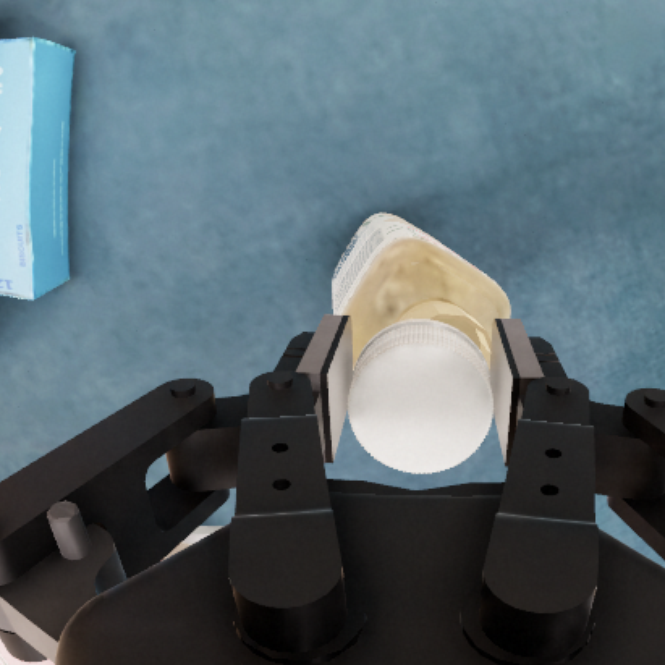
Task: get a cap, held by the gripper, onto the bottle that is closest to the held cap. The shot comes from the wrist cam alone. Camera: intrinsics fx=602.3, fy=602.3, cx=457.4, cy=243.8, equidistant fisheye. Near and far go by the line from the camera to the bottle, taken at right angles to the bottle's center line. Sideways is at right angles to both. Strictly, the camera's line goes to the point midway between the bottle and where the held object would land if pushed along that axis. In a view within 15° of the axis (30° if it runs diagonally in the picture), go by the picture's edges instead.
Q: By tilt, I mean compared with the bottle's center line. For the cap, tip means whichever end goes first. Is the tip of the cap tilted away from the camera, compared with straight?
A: Yes

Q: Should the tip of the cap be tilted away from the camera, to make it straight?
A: No

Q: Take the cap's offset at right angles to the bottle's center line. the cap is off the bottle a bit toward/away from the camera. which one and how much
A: toward, 7.0 mm

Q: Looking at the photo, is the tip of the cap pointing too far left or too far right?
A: It's pointing too far right.

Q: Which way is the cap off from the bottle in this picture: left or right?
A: left
